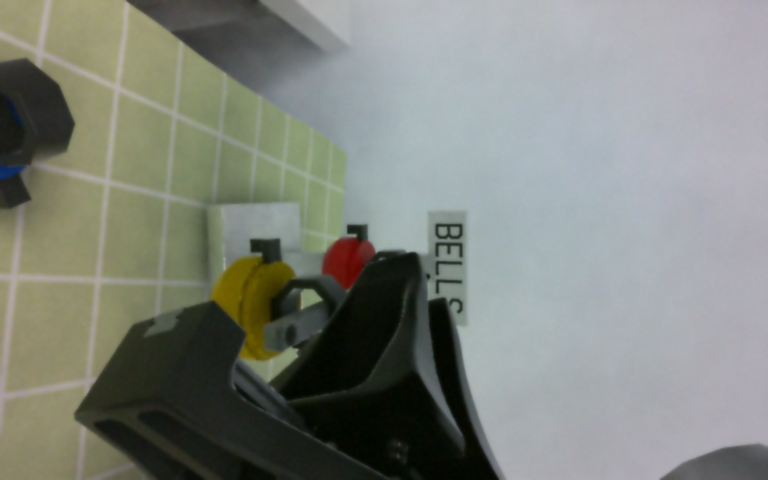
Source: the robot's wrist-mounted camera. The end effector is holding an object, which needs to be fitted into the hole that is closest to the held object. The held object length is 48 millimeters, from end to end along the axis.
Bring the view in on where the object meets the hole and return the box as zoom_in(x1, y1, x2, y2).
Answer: zoom_in(250, 310, 360, 420)
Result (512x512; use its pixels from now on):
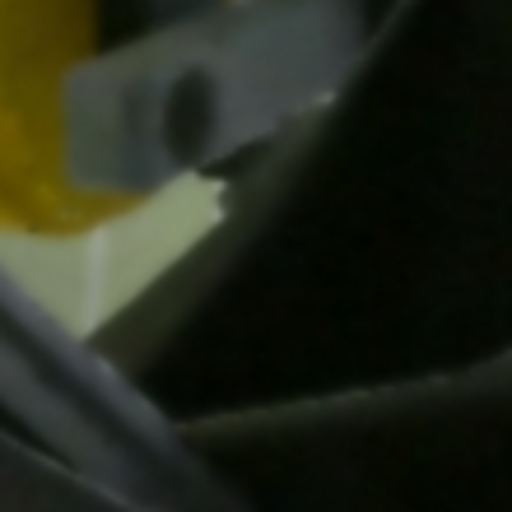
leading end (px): (221, 206)
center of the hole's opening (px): (189, 115)
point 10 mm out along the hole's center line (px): (306, 125)
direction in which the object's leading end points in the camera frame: [-0.88, 0.44, 0.20]
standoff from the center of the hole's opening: 1.9 mm
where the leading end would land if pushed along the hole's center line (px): (199, 204)
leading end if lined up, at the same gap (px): (212, 117)
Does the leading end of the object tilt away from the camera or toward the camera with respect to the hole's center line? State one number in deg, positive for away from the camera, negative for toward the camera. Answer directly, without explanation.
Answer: 0
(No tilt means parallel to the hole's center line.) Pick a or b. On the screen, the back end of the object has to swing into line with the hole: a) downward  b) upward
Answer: a
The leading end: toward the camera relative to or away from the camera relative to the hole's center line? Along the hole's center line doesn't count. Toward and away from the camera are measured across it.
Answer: away
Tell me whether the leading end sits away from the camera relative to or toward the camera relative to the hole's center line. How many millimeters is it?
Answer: 3.3 mm away
